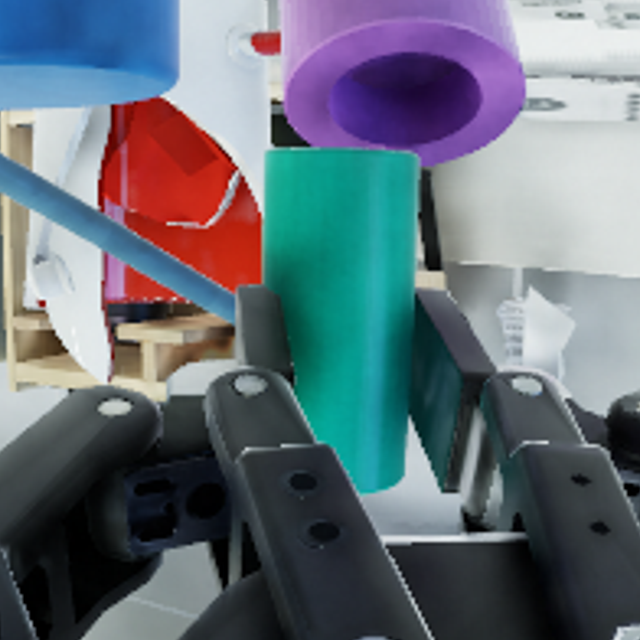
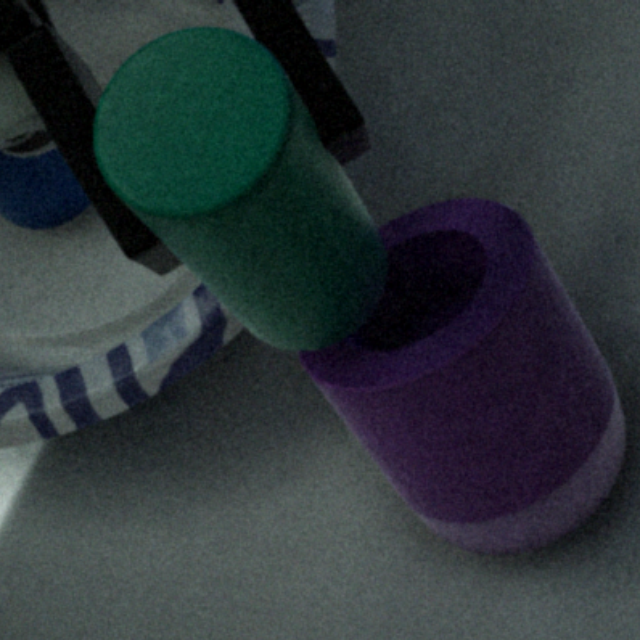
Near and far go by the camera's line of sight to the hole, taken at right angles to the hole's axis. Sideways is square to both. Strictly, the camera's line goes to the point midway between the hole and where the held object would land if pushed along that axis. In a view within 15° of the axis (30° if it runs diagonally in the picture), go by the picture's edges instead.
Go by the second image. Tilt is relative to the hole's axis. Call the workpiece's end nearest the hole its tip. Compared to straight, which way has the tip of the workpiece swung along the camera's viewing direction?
Away from the camera

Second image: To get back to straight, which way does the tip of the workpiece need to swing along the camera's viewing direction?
Toward the camera

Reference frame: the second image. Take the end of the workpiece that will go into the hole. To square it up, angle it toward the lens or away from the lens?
Toward the lens

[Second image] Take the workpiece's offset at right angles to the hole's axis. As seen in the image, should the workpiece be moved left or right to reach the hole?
Right

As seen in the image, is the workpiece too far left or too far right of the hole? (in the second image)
Too far left

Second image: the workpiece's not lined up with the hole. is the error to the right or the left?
to the left
